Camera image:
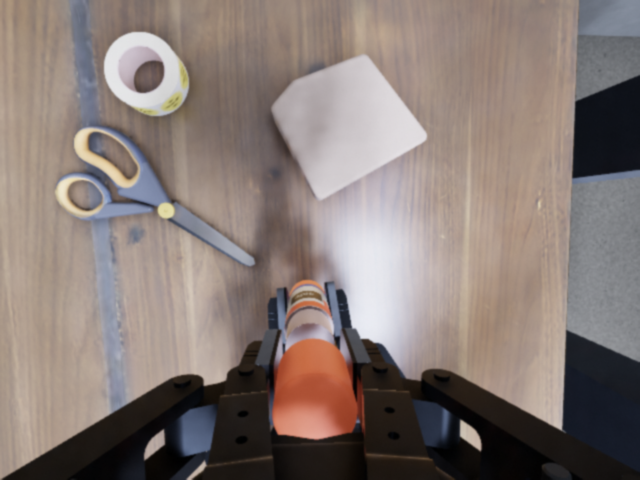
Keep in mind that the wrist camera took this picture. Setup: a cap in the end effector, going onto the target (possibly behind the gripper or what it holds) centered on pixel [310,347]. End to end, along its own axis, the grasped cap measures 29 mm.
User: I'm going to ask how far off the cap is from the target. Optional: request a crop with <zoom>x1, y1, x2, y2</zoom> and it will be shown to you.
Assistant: <zoom>230, 280, 400, 450</zoom>
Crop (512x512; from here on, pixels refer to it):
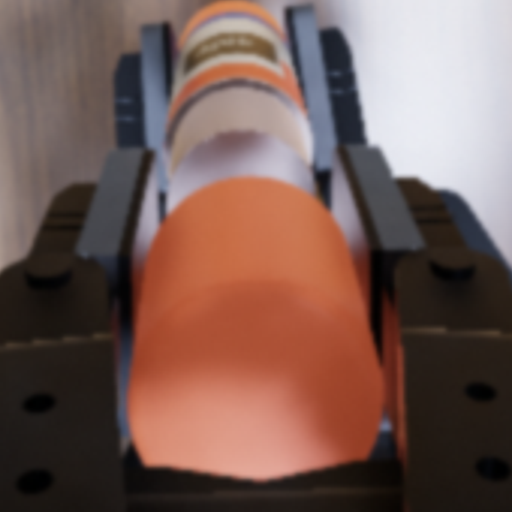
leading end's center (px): (248, 276)
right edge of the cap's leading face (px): (351, 268)
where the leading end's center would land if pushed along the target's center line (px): (243, 192)
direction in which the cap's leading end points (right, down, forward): [-0.05, -0.08, 1.00]
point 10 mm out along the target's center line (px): (243, 230)
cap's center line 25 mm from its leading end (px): (255, 386)
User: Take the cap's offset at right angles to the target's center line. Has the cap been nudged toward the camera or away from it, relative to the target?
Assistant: Toward it
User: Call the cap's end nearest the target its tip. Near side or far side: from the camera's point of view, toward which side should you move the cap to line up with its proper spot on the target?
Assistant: Far side
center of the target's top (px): (241, 203)
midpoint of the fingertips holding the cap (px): (245, 228)
